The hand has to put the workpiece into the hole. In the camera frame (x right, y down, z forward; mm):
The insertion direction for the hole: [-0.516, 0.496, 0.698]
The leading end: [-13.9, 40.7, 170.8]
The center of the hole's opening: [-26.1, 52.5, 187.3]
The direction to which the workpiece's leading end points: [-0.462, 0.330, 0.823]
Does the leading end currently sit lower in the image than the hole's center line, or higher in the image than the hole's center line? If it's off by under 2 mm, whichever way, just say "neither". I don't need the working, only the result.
neither
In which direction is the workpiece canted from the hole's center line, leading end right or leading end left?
right
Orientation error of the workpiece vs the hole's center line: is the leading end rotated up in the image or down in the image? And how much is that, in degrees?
12° up
